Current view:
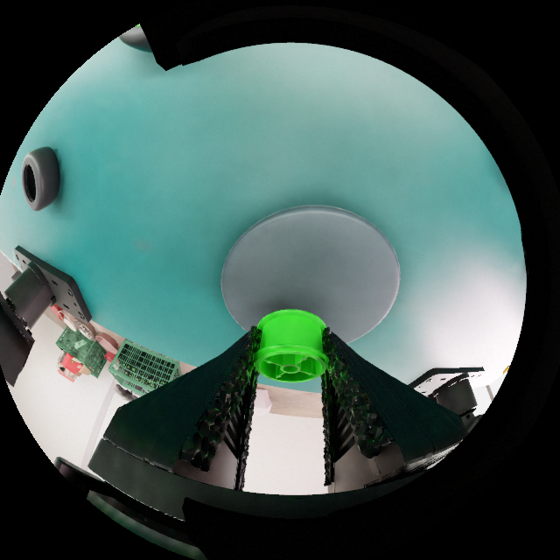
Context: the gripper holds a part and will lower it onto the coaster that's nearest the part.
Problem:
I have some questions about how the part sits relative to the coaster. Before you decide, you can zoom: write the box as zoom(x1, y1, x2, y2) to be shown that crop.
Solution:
zoom(170, 150, 460, 440)
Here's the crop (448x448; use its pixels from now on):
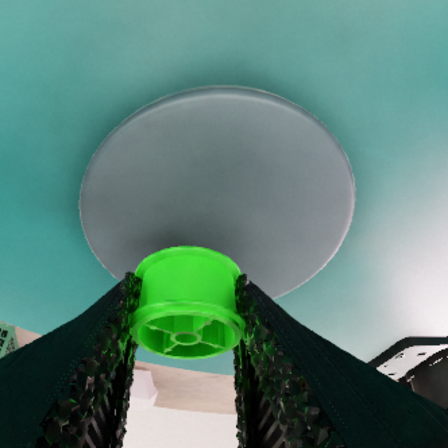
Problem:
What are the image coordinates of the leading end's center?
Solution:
(188, 279)
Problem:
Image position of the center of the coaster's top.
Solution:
(221, 237)
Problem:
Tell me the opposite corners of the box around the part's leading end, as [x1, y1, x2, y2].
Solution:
[135, 242, 241, 306]
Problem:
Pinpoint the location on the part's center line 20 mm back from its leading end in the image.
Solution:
(186, 333)
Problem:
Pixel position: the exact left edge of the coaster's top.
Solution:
(111, 240)
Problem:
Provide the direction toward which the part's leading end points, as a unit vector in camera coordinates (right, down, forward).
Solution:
[0.07, -0.62, 0.78]
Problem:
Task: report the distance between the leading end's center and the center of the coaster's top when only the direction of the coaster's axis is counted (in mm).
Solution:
16 mm
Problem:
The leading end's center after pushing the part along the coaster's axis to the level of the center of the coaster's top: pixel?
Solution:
(189, 244)
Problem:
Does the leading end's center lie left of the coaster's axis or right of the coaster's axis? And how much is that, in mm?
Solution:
Left, 11 mm
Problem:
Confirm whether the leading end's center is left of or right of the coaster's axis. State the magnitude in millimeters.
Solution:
Left, 11 mm
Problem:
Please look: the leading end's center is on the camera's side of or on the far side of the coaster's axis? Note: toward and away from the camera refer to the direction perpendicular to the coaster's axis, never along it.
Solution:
Far side
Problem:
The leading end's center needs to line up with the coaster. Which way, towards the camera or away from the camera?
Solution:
Towards
